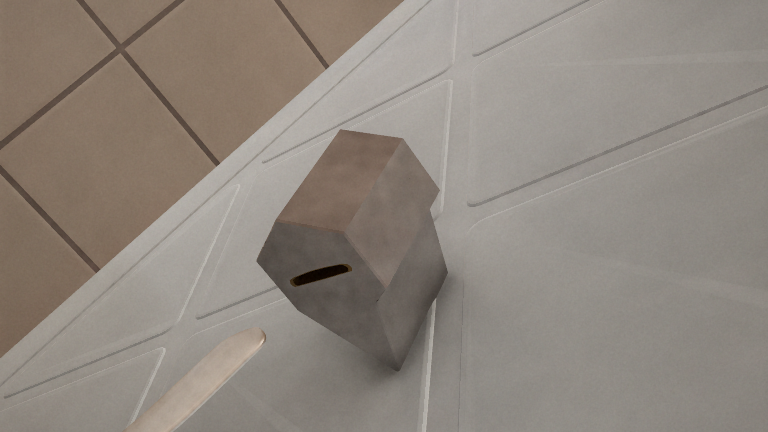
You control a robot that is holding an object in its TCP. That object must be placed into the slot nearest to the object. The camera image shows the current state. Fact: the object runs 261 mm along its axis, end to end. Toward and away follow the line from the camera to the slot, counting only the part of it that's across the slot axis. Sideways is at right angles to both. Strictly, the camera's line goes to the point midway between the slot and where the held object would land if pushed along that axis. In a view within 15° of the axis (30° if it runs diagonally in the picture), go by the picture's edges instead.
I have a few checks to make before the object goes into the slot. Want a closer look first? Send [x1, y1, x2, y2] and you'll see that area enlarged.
[120, 120, 420, 420]
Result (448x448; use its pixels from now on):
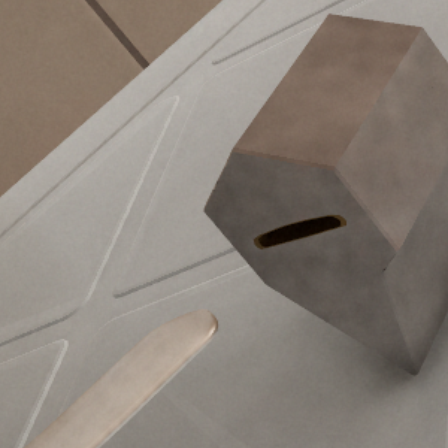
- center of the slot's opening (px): (297, 230)
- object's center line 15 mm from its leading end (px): (129, 381)
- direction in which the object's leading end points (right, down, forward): [0.62, -0.55, 0.56]
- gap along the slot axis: 20.7 mm
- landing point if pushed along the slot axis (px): (269, 215)
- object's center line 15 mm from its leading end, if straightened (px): (154, 392)
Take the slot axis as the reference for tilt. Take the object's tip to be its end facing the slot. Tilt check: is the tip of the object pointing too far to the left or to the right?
right
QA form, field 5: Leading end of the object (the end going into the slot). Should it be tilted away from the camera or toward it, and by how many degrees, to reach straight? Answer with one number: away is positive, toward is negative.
8°
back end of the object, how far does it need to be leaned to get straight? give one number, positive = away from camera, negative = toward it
-8°
